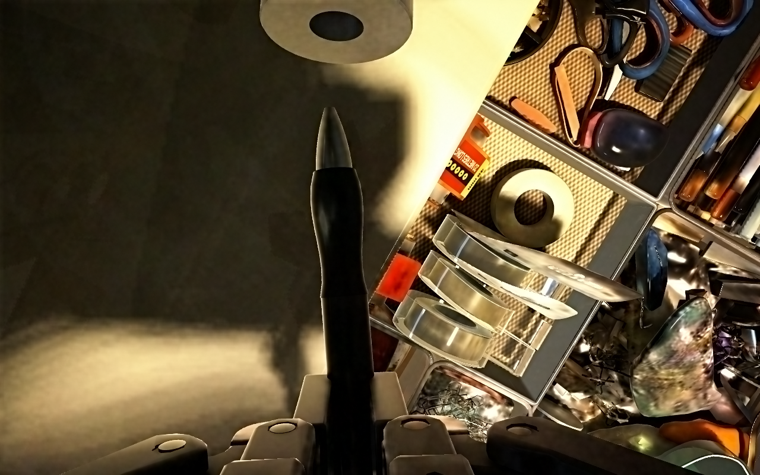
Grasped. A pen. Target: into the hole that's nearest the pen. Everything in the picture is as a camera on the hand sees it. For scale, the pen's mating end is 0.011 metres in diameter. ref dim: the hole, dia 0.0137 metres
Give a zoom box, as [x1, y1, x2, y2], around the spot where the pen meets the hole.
[220, 0, 510, 290]
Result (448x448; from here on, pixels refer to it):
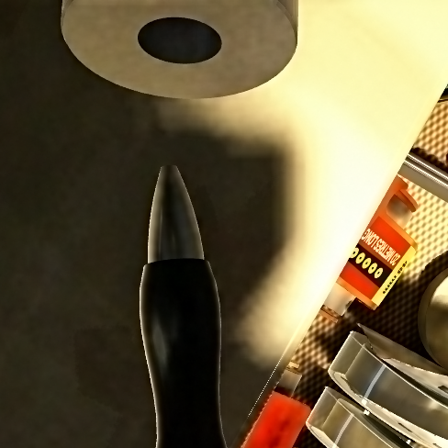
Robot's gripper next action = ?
Swing the pen's tail end 7° left and 9° toward the camera, pivoting on its leading end. Move the pen 6 mm toward the camera. Then guide it straight in.
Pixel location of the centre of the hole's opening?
[179, 41]
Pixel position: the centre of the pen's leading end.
[168, 165]
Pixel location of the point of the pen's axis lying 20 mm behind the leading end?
[177, 285]
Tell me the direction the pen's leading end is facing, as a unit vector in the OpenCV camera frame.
[-0.08, -0.99, 0.07]
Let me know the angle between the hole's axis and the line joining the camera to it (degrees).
59°
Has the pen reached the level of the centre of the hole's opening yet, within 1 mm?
No
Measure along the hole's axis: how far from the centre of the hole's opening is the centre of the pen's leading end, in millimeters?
19 mm
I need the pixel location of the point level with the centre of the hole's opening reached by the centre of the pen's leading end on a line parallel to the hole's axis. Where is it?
[174, 61]
